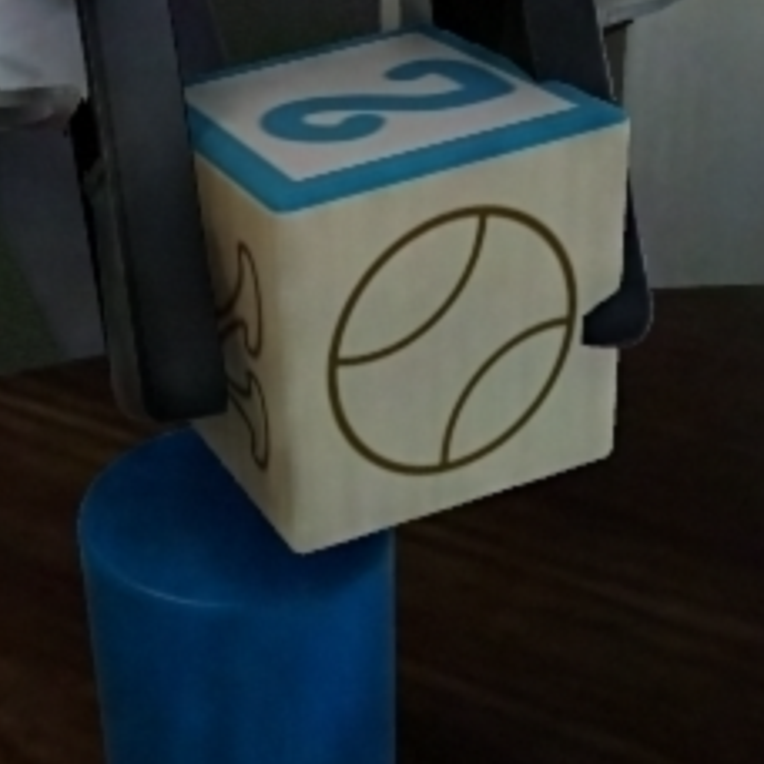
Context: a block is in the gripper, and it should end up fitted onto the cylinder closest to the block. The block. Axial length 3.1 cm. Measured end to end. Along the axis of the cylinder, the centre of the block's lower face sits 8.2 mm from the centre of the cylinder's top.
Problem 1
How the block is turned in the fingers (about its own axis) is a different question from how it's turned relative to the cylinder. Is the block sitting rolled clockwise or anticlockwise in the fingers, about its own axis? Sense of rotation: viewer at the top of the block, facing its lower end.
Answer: anticlockwise
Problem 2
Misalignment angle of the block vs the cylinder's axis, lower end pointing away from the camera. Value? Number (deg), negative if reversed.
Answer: -1
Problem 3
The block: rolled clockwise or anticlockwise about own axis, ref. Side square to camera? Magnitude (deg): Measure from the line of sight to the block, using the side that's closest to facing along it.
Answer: anticlockwise, 29°
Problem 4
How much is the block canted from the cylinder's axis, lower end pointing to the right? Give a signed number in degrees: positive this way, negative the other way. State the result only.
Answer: 0
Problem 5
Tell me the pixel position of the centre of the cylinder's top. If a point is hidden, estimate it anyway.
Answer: (232, 504)
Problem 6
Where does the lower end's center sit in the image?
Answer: (372, 422)
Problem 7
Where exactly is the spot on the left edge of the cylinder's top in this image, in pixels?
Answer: (76, 506)
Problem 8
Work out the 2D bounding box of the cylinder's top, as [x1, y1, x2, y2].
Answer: [78, 418, 391, 608]
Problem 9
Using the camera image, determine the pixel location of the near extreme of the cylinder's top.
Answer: (229, 611)
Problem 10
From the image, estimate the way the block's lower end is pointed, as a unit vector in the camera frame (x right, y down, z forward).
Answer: [0.11, 0.90, 0.42]
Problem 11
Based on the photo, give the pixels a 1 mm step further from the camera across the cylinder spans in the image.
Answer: 6.6
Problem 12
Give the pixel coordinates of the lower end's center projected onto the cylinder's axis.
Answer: (227, 430)
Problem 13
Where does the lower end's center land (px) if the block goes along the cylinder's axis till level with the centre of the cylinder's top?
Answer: (373, 496)
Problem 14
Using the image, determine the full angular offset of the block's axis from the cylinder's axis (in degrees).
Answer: 1°
